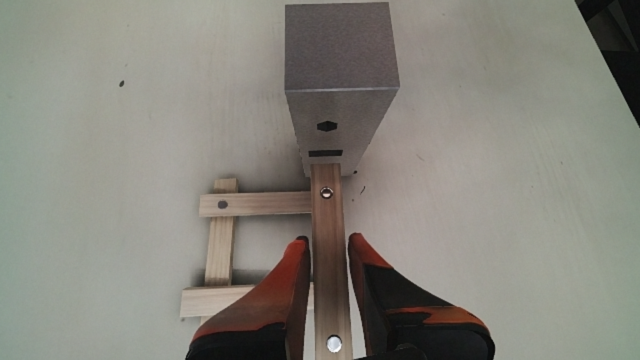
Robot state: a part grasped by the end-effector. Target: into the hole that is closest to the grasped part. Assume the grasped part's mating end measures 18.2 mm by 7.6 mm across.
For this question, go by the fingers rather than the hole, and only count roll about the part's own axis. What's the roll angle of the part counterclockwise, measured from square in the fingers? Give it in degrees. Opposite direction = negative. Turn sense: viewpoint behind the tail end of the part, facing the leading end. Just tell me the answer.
-2
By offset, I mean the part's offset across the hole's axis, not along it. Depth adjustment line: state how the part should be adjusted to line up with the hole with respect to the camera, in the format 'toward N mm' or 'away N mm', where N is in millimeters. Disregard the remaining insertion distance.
away 3.3 mm
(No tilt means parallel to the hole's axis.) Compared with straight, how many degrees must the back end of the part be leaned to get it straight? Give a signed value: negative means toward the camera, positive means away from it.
+2°
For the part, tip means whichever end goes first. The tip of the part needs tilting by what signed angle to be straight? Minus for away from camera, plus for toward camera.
+2°
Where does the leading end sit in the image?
[325, 165]
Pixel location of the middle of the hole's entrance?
[325, 153]
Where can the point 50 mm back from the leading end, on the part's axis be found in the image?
[329, 250]
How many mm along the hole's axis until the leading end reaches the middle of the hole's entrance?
9.1 mm
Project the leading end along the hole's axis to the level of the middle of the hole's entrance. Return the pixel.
[324, 151]
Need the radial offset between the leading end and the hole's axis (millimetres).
3.3 mm
